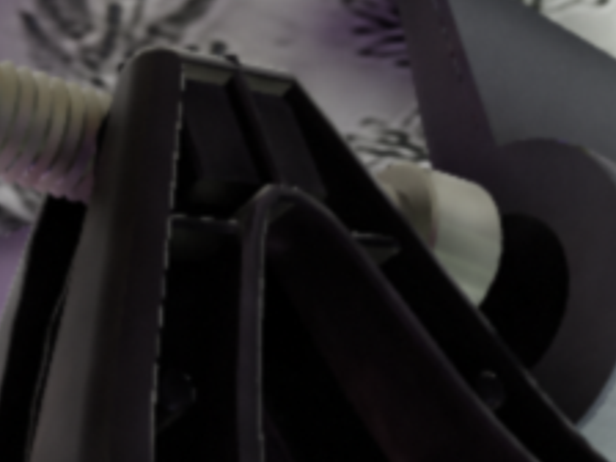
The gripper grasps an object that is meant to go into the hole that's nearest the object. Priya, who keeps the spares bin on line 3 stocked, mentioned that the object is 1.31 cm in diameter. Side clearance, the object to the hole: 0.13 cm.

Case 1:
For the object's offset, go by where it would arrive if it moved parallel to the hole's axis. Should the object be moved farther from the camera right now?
No
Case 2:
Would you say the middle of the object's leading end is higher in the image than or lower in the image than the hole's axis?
Higher
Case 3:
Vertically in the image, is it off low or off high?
High
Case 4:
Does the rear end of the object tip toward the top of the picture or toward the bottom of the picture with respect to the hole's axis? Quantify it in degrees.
Down, 3.5°
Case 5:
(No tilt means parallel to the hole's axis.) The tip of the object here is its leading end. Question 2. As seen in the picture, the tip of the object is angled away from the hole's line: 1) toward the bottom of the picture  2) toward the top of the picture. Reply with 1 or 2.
2
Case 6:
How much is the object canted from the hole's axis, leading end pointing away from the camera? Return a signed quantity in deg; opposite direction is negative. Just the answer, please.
-3.8
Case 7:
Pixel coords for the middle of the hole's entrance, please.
[499, 298]
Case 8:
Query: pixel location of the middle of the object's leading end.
[455, 256]
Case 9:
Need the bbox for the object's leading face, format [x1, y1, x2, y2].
[408, 184, 507, 330]
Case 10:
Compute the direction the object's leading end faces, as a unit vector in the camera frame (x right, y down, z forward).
[0.77, 0.27, 0.58]
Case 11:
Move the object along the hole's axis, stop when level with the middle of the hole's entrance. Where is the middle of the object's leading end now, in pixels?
[489, 269]
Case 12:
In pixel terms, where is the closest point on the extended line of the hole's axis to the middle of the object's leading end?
[464, 286]
